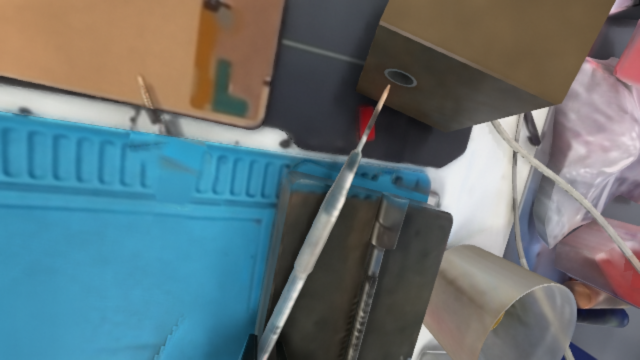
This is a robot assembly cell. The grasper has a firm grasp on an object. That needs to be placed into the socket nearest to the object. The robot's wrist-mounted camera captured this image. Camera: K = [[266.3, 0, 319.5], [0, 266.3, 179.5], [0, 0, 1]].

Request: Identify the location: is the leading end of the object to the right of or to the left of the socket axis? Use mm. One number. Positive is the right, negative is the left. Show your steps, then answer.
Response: Leading end at (389, 84), socket at (400, 78)
Gap along the axis ≈ 4.8 mm
Pushed straight in, it lands at (395, 71)
Its miss has a component of 6.9 px to the left
Scale that way ≈ 3.0 px/mm
Offset = 6.9 / 3.0 = 2.3 mm
Answer: -2.3
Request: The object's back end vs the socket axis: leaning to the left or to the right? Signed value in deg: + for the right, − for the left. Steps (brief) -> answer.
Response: Leading end at (389, 84)
50 mm back along its center line: (326, 217)
If it were straight, that would be at (325, 220)
The difference has a component of 0.6 px to the left
At about 2.86 px/mm, that's 0.6 / 2.86 = 0.2 mm
Its back end leans asin(0.2 / 50) = 0° that way
Answer: 0
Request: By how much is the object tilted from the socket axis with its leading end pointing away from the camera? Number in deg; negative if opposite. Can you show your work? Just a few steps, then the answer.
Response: If it were straight, the object would be seen about 71° from end-on
It's seen about 75° from end-on
Its back end leans 75 - 71 = 4° further from the camera, so its leading end points nearer to the camera
Answer: -4
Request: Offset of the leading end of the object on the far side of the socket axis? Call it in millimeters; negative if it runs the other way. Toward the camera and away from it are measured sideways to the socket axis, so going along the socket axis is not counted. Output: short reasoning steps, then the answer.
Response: Leading end at (389, 84), socket at (400, 78)
Gap along the axis ≈ 4.8 mm
Pushed straight in, it lands at (395, 71)
Its miss has a component of 4.8 px nearer to the camera
Scale that way ≈ 1.2 px/mm
Offset = 4.8 / 1.2 = 4.0 mm
Answer: -4.0
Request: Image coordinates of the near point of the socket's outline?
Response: (402, 72)
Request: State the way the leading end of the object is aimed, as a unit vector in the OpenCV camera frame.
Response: [0.41, -0.90, -0.15]
